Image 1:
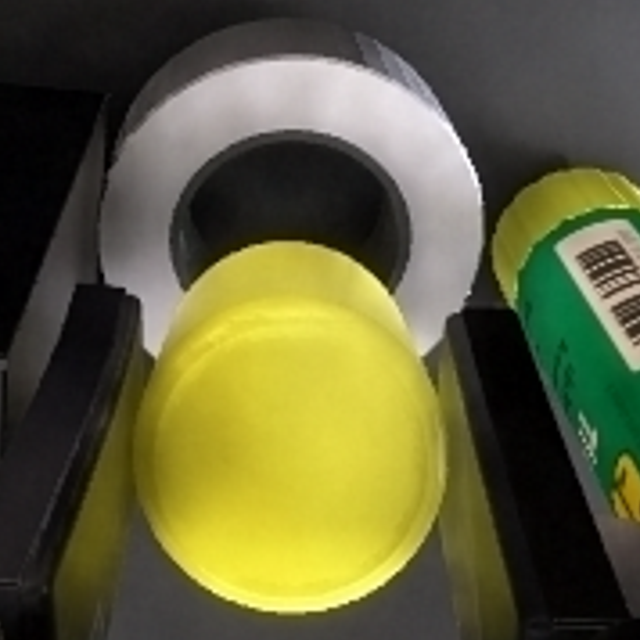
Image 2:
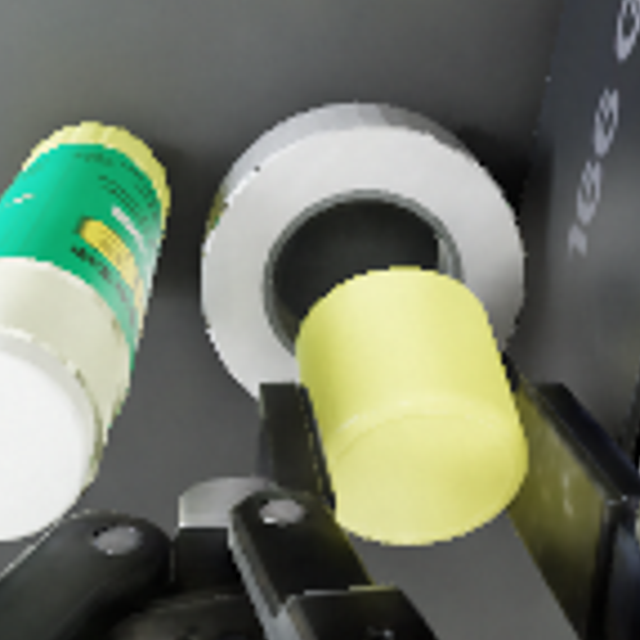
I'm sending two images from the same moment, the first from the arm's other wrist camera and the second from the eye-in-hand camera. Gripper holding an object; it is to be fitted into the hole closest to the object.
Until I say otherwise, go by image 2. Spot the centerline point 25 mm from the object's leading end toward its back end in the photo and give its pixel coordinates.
(416, 457)
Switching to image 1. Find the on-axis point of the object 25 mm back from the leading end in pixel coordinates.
(289, 443)
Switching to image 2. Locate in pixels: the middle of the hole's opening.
(361, 287)
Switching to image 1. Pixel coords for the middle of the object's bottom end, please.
(287, 364)
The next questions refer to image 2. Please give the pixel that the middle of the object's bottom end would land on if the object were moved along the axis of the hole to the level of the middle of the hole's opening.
(372, 283)
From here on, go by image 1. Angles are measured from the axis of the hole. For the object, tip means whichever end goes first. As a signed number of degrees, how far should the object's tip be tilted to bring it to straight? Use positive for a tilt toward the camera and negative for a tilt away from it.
+17.6°
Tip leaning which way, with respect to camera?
Away from the camera.
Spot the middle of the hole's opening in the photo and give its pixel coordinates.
(290, 242)
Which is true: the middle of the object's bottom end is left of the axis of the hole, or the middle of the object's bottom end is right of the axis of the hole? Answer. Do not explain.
left
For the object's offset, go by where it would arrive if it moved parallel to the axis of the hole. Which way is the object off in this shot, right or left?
It's off to the left.
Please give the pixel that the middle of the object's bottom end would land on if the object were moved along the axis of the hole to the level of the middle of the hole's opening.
(278, 247)
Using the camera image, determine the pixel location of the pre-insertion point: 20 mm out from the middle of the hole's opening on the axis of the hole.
(298, 313)
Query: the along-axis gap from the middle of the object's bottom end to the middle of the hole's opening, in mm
30.2 mm
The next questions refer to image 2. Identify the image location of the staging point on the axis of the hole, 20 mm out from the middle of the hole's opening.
(373, 327)
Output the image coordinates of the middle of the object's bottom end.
(391, 345)
